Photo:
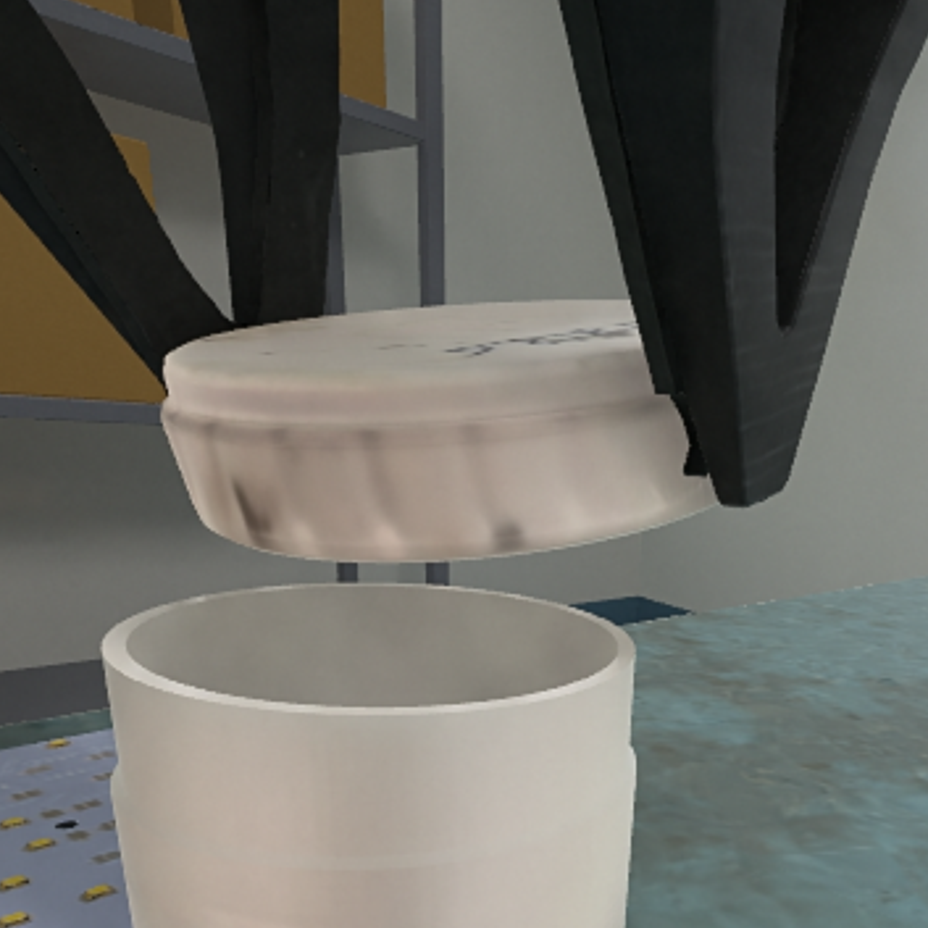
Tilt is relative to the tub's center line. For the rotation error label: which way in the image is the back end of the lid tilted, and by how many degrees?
Left, 10°
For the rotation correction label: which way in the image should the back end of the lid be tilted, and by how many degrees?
Right, 10°
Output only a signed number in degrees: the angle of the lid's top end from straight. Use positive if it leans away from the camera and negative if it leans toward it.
-8
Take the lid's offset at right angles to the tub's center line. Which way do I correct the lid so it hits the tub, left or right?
left
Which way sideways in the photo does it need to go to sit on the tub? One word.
left
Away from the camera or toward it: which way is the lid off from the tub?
away
